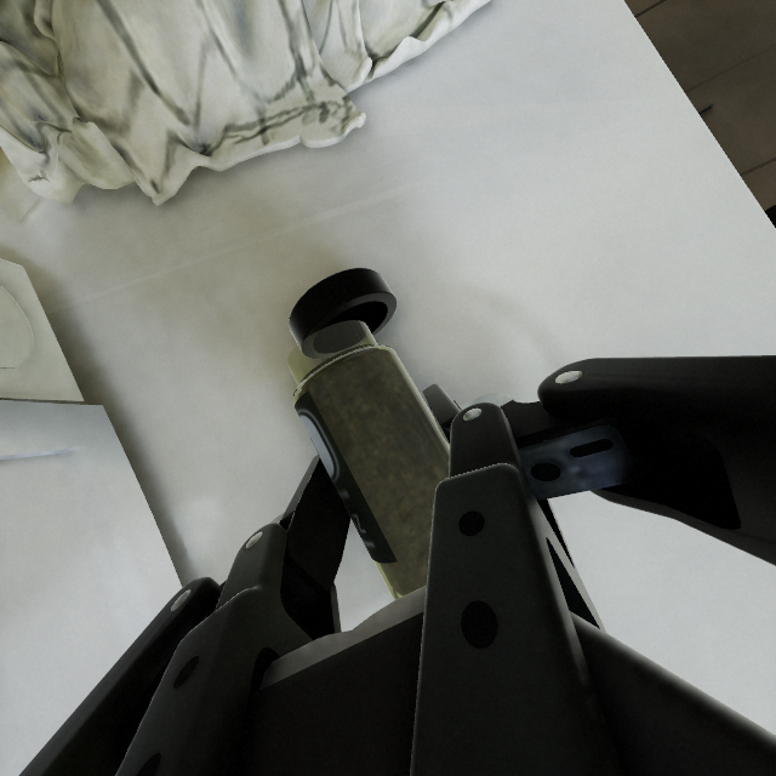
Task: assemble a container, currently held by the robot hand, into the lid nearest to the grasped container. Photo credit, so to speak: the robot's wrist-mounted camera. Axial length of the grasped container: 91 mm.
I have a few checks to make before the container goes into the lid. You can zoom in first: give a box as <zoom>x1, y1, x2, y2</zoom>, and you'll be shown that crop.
<zoom>200, 200, 580, 580</zoom>
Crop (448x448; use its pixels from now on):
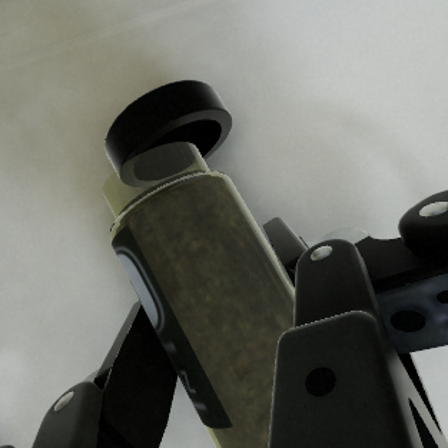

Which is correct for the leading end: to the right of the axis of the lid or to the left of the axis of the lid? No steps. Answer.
Left

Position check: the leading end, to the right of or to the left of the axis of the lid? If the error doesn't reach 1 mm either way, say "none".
Left

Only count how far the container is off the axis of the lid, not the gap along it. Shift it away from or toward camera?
Away

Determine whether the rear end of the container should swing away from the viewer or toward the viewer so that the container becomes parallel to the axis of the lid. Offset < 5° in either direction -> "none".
none

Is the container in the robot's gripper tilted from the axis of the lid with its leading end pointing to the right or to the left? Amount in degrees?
Right, 1.2°

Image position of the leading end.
[152, 173]

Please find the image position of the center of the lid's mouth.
[179, 153]

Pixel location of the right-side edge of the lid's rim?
[221, 128]

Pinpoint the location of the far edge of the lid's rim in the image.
[185, 169]

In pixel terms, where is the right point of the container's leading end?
[197, 149]

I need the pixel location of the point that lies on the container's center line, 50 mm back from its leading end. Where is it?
[225, 306]

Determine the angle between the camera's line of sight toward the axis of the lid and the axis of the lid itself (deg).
67.1°

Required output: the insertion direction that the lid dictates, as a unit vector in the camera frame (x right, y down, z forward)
[-0.51, -0.85, 0.14]

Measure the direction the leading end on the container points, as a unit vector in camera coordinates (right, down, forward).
[-0.49, -0.86, 0.12]

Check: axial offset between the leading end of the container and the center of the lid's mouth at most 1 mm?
No

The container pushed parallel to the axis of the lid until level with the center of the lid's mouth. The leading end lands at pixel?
[147, 165]

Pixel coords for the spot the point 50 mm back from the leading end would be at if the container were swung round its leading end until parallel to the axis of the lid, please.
[228, 304]
